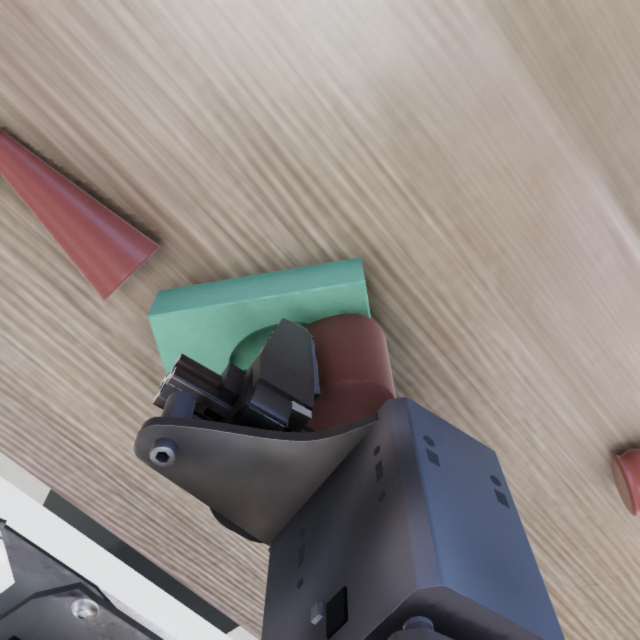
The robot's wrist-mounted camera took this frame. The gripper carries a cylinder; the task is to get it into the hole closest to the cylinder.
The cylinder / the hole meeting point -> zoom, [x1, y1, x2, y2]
[150, 200, 490, 540]
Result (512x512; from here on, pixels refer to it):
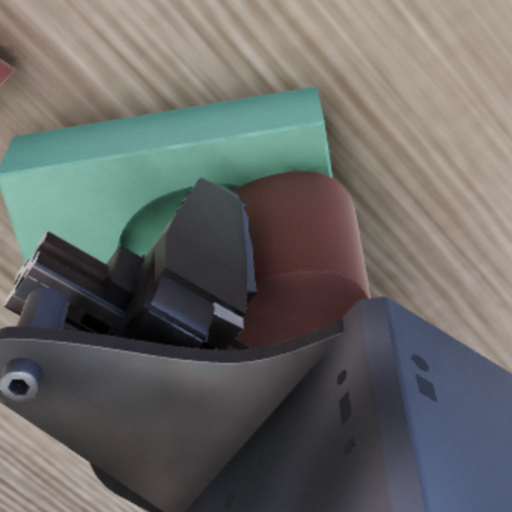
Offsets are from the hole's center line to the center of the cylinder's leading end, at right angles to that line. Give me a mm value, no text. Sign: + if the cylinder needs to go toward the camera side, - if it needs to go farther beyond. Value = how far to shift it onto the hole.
-4.7
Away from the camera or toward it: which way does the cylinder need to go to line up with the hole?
away
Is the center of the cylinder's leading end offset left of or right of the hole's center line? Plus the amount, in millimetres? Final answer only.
Right, 18.2 mm
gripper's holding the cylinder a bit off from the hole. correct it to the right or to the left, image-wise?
to the left
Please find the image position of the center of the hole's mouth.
(197,263)
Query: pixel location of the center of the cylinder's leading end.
(279,248)
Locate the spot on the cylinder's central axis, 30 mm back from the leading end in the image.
(286,327)
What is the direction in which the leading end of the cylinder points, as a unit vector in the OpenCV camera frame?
[-0.02, -0.45, 0.89]
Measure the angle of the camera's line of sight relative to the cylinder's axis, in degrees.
31°
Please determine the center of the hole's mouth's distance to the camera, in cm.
22.3 cm
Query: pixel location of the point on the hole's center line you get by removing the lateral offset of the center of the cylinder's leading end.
(197,268)
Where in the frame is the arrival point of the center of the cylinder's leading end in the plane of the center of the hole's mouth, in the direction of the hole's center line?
(279,243)
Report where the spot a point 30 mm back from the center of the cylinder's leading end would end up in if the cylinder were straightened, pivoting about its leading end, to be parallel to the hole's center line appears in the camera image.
(286,328)
